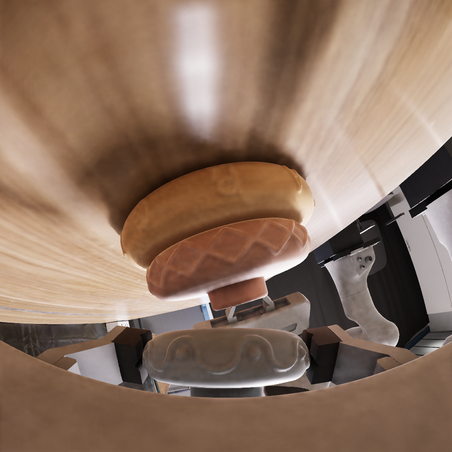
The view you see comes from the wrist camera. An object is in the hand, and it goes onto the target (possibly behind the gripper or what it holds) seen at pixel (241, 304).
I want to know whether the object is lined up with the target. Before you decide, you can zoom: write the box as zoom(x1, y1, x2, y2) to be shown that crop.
zoom(80, 230, 290, 440)
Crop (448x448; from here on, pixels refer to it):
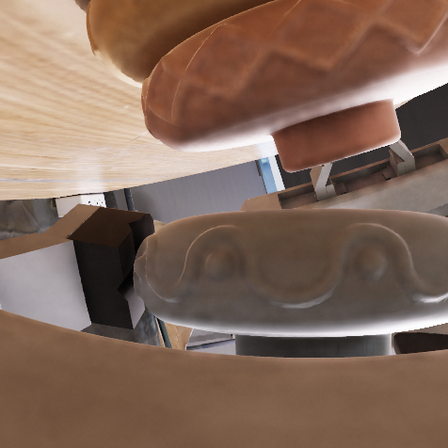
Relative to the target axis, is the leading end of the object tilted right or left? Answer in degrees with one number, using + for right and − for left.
14
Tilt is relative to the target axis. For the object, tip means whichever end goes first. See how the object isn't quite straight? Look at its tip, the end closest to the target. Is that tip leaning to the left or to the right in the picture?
Right
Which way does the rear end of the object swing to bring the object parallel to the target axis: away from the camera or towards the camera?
away
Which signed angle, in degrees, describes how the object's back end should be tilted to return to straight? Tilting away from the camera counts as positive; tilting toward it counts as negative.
+20°
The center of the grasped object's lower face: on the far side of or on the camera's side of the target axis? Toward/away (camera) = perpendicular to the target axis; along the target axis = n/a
camera's side
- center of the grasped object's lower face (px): [312, 239]
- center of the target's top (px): [344, 157]
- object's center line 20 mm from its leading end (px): [313, 345]
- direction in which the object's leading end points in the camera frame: [-0.01, -0.77, 0.64]
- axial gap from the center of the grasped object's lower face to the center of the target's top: 13.0 mm
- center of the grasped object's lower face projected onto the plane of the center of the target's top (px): [292, 172]
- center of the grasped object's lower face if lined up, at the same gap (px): [361, 215]
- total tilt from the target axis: 24°
